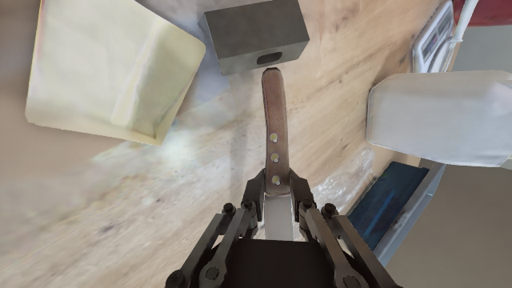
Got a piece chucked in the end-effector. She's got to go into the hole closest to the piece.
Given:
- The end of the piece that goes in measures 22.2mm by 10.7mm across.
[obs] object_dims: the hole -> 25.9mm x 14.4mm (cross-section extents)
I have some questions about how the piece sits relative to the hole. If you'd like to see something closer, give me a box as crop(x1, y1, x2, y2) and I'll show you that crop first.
crop(220, 30, 320, 130)
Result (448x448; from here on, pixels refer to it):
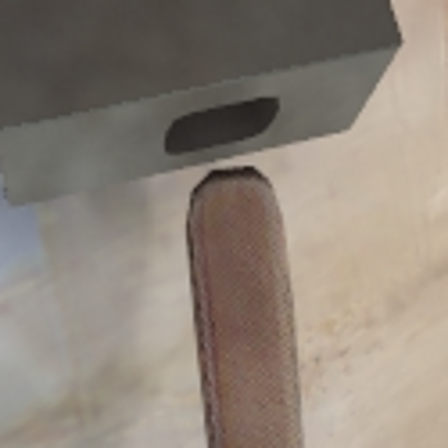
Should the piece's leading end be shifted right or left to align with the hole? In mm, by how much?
Right, 0.9 mm
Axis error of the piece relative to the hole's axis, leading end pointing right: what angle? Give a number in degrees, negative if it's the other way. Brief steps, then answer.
Leading end at (231, 174)
50 mm back along its center line: (245, 400)
If it were straight, that would be at (295, 390)
The difference has a component of 50.3 px left
At about 4.58 px/mm, that's 50.3 / 4.58 = 11.0 mm
Its back end leans asin(11.0 / 50) = 13° that way, so its leading end points right
Answer: +13
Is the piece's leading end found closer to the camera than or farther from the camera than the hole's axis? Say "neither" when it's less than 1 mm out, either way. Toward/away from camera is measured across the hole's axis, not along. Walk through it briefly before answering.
Leading end at (231, 174), hole at (221, 126)
Gap along the axis ≈ 9.1 mm
Pushed straight in, it lands at (219, 135)
Its miss has a component of 7.4 px farther from the camera
Scale that way ≈ 2.41 px/mm
Offset = 7.4 / 2.41 = 3.1 mm
Answer: Farther
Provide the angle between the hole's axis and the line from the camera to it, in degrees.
62°
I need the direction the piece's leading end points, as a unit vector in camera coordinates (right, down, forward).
[-0.07, -1.00, -0.02]
